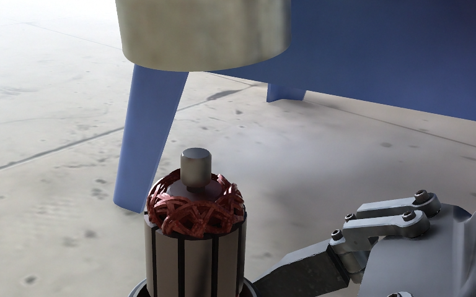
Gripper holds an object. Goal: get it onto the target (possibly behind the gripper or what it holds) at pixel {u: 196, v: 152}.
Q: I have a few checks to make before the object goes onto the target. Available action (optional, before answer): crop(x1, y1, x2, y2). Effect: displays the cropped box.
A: crop(90, 0, 350, 260)
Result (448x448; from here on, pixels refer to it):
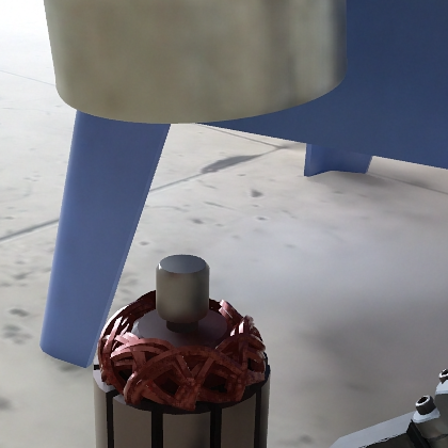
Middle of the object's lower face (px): (202, 74)
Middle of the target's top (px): (182, 263)
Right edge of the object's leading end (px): (346, 64)
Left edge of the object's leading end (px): (57, 84)
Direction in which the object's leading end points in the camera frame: [0.05, 0.88, 0.47]
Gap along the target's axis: 39.2 mm
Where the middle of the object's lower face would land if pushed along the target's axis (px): (200, 249)
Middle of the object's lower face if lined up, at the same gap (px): (184, 82)
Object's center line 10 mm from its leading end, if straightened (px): (203, 24)

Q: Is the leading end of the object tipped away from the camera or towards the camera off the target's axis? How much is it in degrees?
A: Away, 4.2°

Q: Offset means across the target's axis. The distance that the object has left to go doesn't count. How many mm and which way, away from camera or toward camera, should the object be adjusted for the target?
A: 7.5 mm toward the camera.

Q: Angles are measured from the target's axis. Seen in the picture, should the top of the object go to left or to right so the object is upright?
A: right

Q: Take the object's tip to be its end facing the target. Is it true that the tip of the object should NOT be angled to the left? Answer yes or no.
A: no
